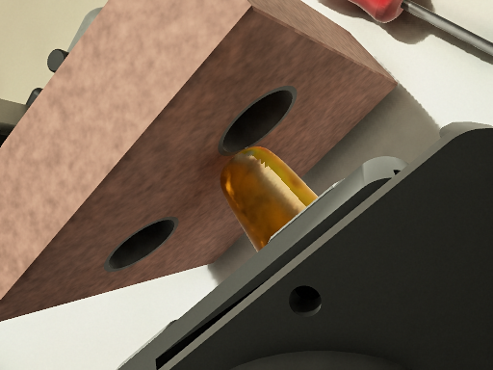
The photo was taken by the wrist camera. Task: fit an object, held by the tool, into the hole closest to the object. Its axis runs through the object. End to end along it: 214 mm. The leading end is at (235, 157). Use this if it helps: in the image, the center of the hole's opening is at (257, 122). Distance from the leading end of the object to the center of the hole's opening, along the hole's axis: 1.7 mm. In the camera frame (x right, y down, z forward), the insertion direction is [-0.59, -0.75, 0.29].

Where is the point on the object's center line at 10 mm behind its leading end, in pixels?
(255, 182)

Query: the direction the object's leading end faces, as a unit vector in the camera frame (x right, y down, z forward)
[-0.62, -0.77, 0.14]

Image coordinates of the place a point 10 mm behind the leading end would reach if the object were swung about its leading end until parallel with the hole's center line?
(255, 181)

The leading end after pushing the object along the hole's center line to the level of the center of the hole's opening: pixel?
(232, 152)

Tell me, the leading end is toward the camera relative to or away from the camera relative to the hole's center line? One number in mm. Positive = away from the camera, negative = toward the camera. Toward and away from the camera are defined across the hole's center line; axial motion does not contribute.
6.1

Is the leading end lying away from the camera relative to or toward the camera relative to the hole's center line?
Away

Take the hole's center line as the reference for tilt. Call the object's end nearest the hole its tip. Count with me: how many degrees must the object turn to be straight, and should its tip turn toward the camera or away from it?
8.9 degrees, away from the camera.

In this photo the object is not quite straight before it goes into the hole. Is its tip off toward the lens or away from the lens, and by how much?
Toward the lens, 8.9°

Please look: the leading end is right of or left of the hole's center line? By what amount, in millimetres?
11.7 mm left

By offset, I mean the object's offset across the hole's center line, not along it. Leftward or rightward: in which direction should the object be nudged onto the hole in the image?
Rightward
